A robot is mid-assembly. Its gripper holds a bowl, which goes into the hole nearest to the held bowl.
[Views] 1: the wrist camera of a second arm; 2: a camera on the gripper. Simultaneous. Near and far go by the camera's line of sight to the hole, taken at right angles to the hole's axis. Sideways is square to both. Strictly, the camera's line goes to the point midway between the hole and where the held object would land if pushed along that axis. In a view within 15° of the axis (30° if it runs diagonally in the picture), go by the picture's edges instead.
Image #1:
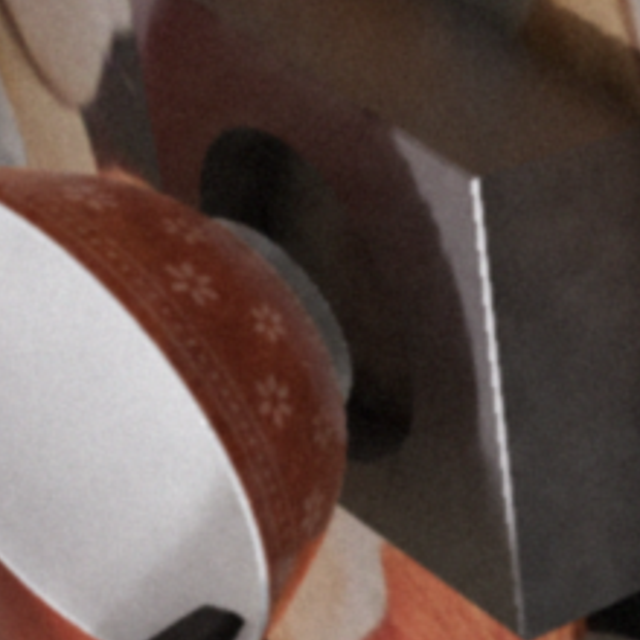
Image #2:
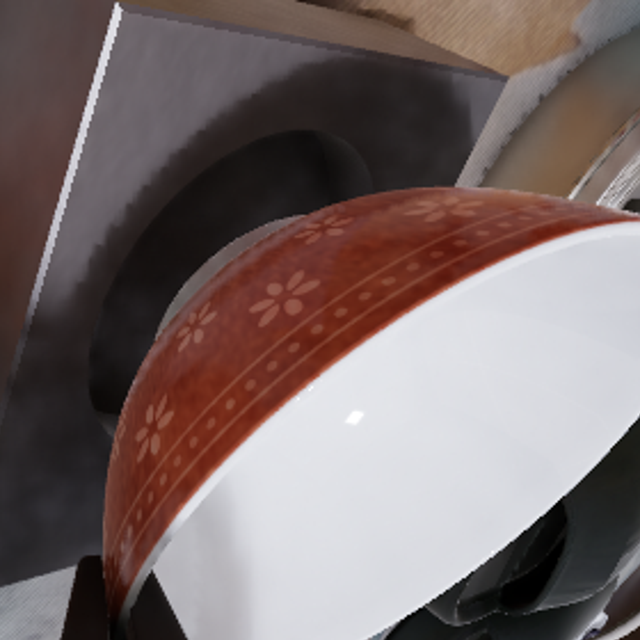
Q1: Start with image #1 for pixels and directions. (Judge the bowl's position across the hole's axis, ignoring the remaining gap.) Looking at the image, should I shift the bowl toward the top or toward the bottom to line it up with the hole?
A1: Shift it toward the top of the image.

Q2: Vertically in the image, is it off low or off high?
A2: Low

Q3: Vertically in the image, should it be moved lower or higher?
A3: Higher

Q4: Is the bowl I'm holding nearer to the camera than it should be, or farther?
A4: It's farther than it should be.

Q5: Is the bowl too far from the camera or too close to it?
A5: Too far from the camera, by 4.0 mm.

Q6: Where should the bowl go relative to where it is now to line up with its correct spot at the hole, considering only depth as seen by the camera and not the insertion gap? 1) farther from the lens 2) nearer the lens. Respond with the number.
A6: 2

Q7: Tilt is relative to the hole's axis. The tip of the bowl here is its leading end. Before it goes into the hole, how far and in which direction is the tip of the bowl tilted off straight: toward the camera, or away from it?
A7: 4.9° away from the camera

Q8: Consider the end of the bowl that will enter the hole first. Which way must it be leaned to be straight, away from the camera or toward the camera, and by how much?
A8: Toward the camera, 4.9°

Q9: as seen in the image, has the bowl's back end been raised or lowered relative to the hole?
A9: it's been lowered.

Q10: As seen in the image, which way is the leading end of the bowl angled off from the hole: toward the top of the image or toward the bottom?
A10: top
